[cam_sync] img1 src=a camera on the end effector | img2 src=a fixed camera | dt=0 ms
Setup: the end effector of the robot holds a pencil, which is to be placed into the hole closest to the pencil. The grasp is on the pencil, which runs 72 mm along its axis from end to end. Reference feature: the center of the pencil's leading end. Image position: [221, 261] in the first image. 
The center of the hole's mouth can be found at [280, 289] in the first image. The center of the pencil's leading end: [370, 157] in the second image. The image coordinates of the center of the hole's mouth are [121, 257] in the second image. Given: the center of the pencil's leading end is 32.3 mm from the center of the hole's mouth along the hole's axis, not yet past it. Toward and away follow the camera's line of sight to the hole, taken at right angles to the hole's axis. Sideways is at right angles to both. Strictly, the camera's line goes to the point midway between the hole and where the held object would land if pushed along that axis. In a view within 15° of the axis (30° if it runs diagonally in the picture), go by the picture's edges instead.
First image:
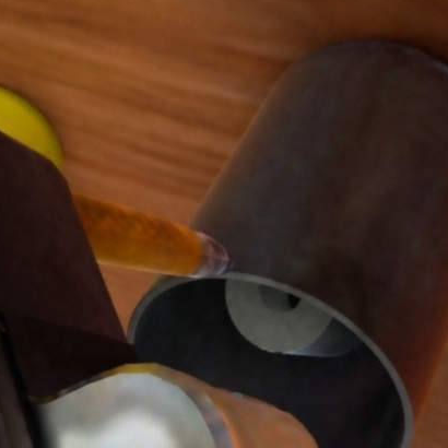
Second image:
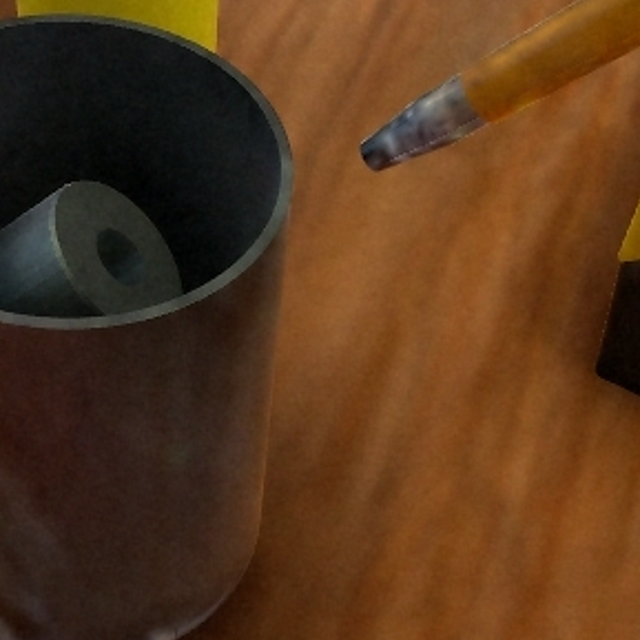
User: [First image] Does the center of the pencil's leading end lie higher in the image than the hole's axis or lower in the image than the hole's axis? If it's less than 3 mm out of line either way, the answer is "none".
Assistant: none
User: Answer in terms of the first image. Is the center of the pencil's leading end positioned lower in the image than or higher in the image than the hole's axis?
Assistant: higher
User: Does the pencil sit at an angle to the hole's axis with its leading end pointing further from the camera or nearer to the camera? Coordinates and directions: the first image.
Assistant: further
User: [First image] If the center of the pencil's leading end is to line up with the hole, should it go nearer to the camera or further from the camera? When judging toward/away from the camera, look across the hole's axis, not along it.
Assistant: further
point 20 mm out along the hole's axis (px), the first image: [220, 278]
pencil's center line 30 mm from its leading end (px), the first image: [112, 235]
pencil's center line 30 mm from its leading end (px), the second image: [638, 5]
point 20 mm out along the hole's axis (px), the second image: [262, 165]
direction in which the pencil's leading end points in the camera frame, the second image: [-0.80, 0.38, 0.47]
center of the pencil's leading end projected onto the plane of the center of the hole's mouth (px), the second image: [129, 309]
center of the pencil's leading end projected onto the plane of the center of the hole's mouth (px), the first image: [319, 282]
